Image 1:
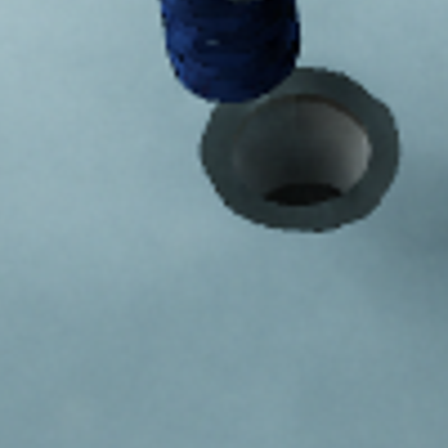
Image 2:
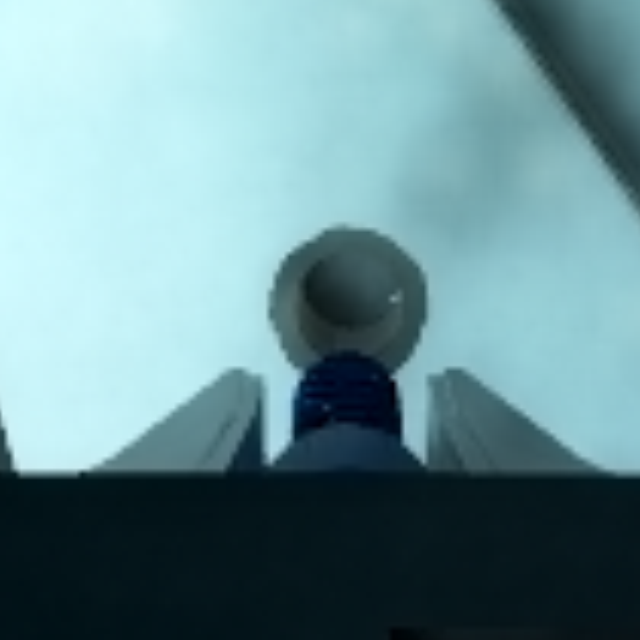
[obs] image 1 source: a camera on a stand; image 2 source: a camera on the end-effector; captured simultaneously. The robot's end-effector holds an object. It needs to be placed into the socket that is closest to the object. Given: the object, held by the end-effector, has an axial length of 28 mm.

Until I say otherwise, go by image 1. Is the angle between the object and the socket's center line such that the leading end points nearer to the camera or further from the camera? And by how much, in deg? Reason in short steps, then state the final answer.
If it were straight, the object would be seen about 37° from end-on
It's seen about 35° from end-on
Its rear end leans 37 - 35 = 2° nearer to the camera, so its leading end points further from the camera
Final answer: 2° further

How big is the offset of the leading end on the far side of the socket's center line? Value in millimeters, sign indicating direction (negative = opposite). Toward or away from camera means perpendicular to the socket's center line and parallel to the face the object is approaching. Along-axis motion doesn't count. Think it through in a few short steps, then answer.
Image 1: leading end at [234, 48], socket at [300, 149]
Image 2: leading end at [346, 405], socket at [348, 307]
Let g be the gap along the axis, d the offset away from image 1's camera, and s the offset to the right in image 1
s ≈ -3.7 mm
In image 1 it looks 6.4 mm out along the axis: 0.58 g + 0.81 d + 0.01 s = 6.4
In image 2 it looks 0.5 mm across the axis (right is positive): -1.0 d + 0.1 s = 0.5
Solving: g = 12.3 mm, d = -0.9 mm
Final answer: -0.9
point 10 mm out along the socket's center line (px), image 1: [295, 55]
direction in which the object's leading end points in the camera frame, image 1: [0.11, 0.54, 0.83]
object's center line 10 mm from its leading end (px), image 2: [344, 458]
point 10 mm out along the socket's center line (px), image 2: [345, 343]
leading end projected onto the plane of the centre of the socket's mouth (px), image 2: [350, 356]
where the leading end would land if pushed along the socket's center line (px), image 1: [243, 164]
